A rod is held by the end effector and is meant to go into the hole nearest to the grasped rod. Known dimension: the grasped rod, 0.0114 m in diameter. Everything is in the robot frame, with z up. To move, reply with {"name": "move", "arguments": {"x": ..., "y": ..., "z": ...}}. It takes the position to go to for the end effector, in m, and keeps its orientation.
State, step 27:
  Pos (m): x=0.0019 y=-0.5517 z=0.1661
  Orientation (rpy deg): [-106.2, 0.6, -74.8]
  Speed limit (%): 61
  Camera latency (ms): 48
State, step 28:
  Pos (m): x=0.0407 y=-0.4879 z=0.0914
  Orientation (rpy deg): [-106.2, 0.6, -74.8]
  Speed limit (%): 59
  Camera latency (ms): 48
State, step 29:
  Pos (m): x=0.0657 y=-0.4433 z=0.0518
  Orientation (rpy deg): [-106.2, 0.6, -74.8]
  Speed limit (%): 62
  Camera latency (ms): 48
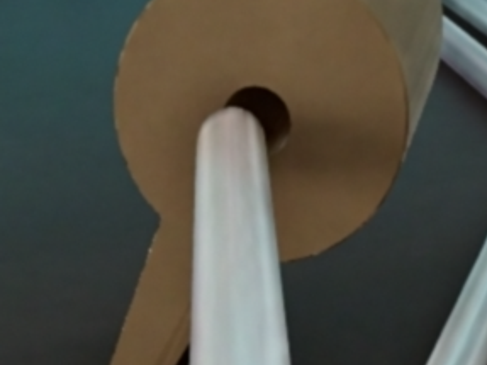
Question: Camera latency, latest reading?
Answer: 48 ms

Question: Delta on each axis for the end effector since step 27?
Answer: x=0.0638 y=0.1084 z=-0.1143

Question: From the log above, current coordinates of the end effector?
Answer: x=0.0657 y=-0.4433 z=0.0518

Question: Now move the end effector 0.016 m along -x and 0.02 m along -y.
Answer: {"name": "move", "arguments": {"x": 0.0497, "y": -0.4633, "z": 0.0518}}
